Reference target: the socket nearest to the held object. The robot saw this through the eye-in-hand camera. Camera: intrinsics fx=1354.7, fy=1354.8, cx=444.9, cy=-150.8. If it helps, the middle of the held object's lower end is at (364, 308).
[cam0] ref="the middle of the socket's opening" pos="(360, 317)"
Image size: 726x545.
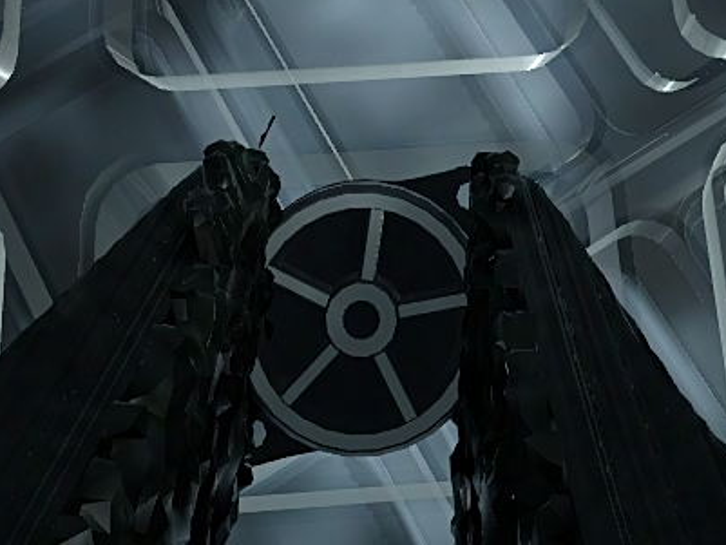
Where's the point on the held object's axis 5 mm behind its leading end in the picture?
(362, 316)
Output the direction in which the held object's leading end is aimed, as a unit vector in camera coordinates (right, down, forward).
[-0.03, 0.21, 0.98]
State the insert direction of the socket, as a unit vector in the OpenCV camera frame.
[-0.03, 0.41, 0.91]
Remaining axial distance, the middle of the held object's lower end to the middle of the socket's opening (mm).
Unclear when looking along the axis: probably 0 to 5 mm. A look from the side would help.
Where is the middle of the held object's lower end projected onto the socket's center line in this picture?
(359, 313)
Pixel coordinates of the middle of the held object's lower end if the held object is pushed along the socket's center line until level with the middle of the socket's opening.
(365, 311)
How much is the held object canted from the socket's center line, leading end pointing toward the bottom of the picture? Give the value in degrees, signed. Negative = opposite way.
-12
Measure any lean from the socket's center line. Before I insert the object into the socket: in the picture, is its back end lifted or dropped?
Dropped
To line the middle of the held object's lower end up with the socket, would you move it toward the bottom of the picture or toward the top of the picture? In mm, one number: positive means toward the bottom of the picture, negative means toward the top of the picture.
+0.4
